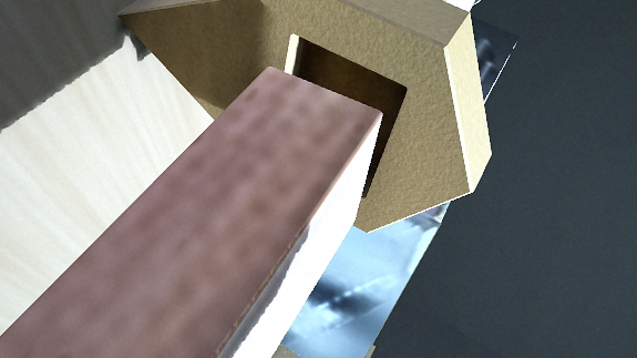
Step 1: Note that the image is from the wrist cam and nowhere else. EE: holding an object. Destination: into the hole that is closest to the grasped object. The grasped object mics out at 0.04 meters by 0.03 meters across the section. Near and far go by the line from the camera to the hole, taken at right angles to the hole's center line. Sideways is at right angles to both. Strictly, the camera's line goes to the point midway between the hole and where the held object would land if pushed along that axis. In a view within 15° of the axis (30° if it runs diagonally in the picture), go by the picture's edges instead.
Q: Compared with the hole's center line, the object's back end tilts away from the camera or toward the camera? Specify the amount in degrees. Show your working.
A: If it were straight, the object would be seen about 48° from end-on
It's seen about 47° from end-on
Its back end leans 48 - 47 = 1° toward the camera, so its leading end points away from the camera
So: Toward, 1 deg

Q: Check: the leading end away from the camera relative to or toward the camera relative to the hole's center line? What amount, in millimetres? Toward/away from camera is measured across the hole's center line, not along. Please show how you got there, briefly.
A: Leading end at (315, 147), hole at (331, 122)
Gap along the axis ≈ 5.9 mm
Pushed straight in, it lands at (325, 134)
Its miss has a component of 12.4 px away from the camera
Scale that way ≈ 2.71 px/mm
Offset = 12.4 / 2.71 = 4.6 mm
So: Away, 4.6 mm

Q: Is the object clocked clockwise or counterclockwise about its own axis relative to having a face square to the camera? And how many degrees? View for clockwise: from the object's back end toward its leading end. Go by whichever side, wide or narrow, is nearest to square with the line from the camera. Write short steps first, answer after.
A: Across its leading end, its midline runs from (264, 125) to (368, 170)
Square to the camera, that would run from (268, 111) to (362, 182)
So it's rolled about 20° counterclockwise
So: Counterclockwise, 20 deg

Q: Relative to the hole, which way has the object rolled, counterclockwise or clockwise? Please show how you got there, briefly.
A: Across its leading end, its midline runs from (264, 125) to (368, 170)
Matched to the hole, that would run from (265, 122) to (367, 173)
So it's rolled about 4° counterclockwise
So: Counterclockwise

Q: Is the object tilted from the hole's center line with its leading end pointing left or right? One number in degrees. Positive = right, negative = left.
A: -1

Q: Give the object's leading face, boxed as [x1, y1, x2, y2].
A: [260, 62, 385, 220]

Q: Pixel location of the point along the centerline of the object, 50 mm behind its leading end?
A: (205, 291)

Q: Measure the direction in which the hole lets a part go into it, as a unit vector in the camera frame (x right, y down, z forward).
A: [0.49, -0.61, 0.62]

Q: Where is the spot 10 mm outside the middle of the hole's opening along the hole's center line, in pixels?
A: (312, 145)
